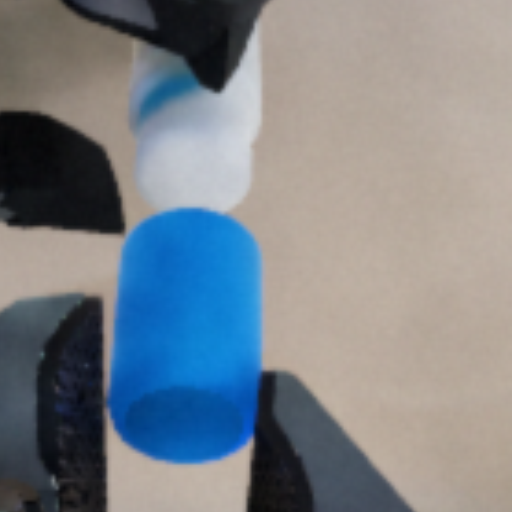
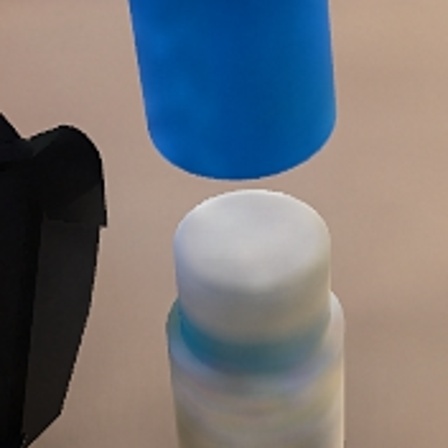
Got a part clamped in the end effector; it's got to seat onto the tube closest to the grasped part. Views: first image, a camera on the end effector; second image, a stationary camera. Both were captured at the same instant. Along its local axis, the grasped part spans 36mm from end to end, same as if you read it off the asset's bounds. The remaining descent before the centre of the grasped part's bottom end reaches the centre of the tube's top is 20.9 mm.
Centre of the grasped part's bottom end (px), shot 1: (190, 261)
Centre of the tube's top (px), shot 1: (192, 180)
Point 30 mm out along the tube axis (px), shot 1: (188, 302)
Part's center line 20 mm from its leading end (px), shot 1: (187, 346)
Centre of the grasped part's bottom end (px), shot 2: (243, 119)
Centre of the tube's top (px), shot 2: (251, 236)
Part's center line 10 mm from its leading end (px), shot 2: (236, 58)
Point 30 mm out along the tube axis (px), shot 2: (244, 65)
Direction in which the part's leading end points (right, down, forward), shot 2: [-0.03, 0.72, 0.69]
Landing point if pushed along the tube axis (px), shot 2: (248, 235)
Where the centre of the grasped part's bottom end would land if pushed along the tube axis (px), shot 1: (193, 178)
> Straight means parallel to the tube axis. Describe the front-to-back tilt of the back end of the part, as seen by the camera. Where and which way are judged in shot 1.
Leaning toward the camera
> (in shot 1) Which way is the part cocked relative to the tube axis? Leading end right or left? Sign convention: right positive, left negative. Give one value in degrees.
+0.5
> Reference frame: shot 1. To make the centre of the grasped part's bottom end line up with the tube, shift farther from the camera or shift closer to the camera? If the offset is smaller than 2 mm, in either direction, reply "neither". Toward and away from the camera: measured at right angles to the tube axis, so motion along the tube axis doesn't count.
neither
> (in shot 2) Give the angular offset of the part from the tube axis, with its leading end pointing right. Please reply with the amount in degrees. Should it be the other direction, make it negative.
+2.9
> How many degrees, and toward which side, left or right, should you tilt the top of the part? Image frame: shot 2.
2.9 degrees, right
